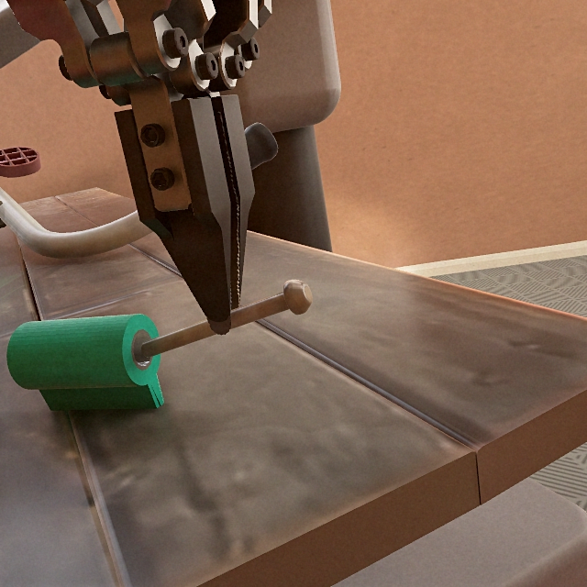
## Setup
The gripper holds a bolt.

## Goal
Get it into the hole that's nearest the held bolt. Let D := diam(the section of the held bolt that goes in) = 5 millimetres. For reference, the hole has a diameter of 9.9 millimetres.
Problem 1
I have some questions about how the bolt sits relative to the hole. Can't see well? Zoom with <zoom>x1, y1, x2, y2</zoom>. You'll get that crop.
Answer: <zoom>110, 280, 270, 440</zoom>
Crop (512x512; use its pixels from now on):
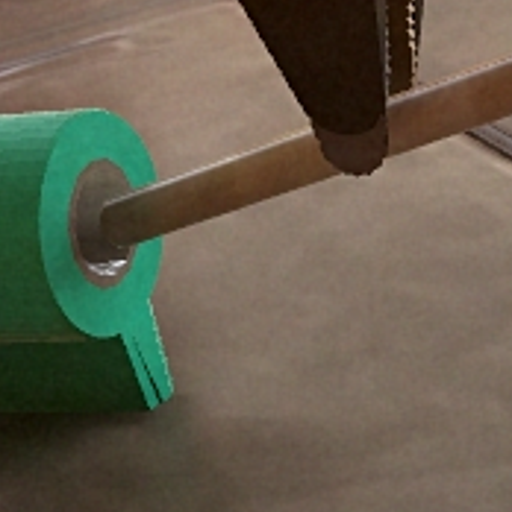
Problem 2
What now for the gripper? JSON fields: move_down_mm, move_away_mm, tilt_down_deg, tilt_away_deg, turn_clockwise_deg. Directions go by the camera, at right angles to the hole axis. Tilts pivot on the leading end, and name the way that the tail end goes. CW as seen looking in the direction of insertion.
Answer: {"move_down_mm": -0.1, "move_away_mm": 0.3, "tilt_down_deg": 13, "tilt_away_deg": 7, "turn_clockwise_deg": 0}
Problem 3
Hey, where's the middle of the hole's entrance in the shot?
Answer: [104, 223]
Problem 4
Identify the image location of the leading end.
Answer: [115, 223]
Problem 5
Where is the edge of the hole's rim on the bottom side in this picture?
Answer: [106, 277]
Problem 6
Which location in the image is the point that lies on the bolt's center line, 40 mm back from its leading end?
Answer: [484, 94]
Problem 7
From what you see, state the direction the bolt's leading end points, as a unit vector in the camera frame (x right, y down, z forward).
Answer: [-0.87, 0.31, 0.38]
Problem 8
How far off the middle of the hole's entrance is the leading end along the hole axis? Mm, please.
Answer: 1.3 mm
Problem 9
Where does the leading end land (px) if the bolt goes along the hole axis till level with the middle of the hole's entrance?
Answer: [103, 224]
